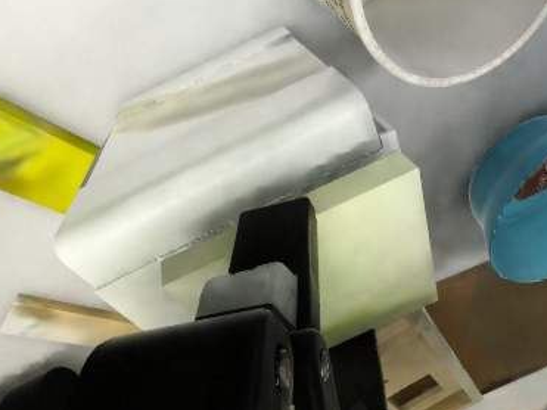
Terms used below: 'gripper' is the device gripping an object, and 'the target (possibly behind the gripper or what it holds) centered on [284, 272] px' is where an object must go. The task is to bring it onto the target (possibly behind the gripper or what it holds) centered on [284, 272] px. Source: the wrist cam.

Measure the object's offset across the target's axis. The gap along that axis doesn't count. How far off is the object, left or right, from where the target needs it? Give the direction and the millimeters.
11.1 mm right
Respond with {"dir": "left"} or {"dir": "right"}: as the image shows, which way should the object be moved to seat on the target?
{"dir": "left"}
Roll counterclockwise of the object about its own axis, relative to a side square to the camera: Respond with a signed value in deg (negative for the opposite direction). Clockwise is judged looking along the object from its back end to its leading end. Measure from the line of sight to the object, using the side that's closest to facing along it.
8
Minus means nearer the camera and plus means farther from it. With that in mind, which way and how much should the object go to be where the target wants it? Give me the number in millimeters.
+8.6 mm
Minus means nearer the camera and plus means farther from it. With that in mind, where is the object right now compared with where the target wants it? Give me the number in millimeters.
-8.6 mm
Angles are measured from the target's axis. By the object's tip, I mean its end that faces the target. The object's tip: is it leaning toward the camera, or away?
toward
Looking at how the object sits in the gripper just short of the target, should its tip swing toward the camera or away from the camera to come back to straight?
Its tip should swing 5° away from the camera.
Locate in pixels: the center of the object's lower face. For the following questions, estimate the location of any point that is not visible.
x=315, y=272
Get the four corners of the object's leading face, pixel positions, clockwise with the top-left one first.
x=152, y=264, x=399, y=150, x=429, y=278, x=258, y=356
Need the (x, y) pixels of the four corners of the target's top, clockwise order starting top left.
x=82, y=285, x=396, y=130, x=432, y=263, x=202, y=377
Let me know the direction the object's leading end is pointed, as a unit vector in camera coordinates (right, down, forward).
[-0.25, -0.58, 0.78]
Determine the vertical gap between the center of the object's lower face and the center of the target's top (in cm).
1.28
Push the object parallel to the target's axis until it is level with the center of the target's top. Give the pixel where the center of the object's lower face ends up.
x=306, y=248
